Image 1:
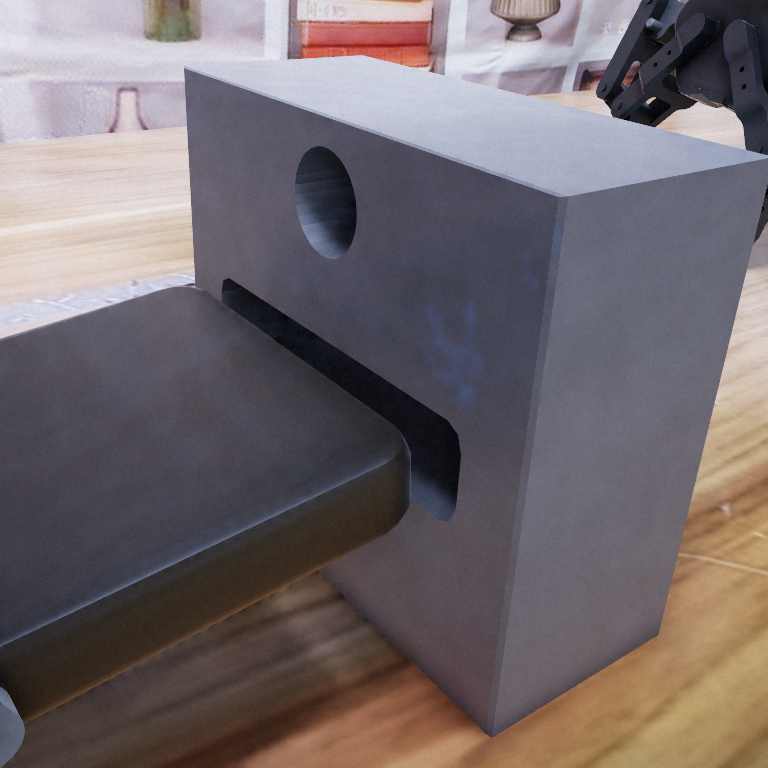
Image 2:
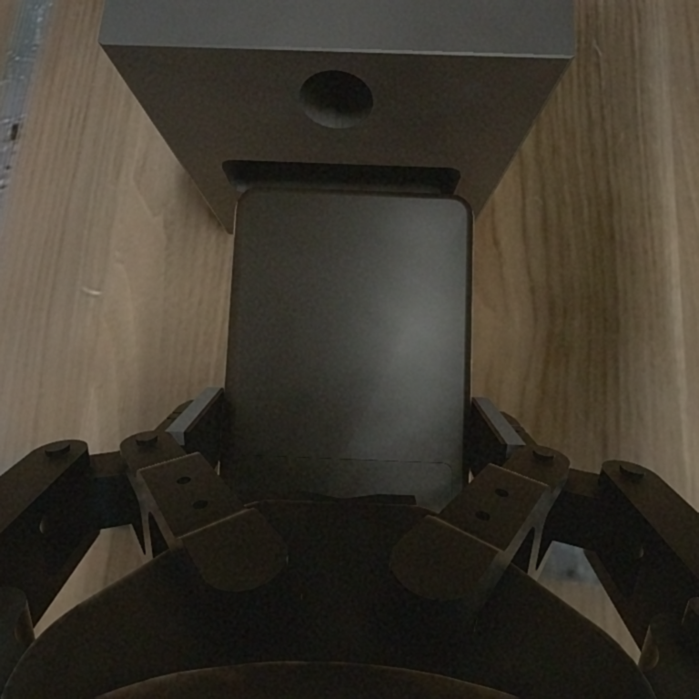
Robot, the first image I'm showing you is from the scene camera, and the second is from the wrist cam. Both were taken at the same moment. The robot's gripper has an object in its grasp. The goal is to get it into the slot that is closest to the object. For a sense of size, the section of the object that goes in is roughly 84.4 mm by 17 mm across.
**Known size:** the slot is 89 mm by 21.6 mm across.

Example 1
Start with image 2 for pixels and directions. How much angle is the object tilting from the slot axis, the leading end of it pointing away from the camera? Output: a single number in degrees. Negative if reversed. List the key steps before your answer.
If it were straight, the object would be seen about 59° from end-on
It's seen about 65° from end-on
Its rear end leans 65 - 59 = 6° further from the camera, so its leading end points nearer to the camera
=> -6
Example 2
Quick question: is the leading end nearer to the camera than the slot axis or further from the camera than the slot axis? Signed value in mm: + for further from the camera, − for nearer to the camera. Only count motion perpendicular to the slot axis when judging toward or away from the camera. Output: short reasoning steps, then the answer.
Image 2: leading end at (355, 196), slot at (341, 181)
Image 1: leading end at (296, 379), slot at (321, 384)
Let g be the gap along the axis, d the offset away from image 2's camera, and s the offset to the right in image 2
s ≈ 5.7 mm
In image 2 it looks 4.7 mm out along the axis: 0.84 g + 0.54 d - 0.01 s = 4.7
In image 1 it looks -2.3 mm across the axis (down is positive): 0.82 d + 0.58 s = -2.3
Solving: g = 10.1 mm, d = -6.8 mm
=> -6.8
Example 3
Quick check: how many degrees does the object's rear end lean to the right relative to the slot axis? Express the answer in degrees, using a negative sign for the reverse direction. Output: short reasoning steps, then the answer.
Leading end at (355, 196)
50 mm back along its center line: (349, 332)
If it were straight, that would be at (348, 329)
The difference has a component of 2.0 px to the right
At about 2.86 px/mm, that's 2.0 / 2.86 = 0.7 mm
Its rear end leans asin(0.7 / 50) = 1° that way, so its leading end points to the left
=> 1
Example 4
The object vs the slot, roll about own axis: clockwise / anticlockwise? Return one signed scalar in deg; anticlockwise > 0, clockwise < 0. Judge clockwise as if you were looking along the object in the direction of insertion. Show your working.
Across its leading end, its midline runs from (251, 192) to (459, 200)
Matched to the slot, that would run from (252, 193) to (460, 199)
So it's rolled about 1° clockwise
=> -1
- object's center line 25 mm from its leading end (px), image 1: (183, 424)
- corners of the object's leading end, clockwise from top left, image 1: (202, 282), (417, 434), (417, 504), (210, 340)
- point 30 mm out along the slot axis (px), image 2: (336, 254)
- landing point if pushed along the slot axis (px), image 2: (356, 171)
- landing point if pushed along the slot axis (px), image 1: (338, 368)
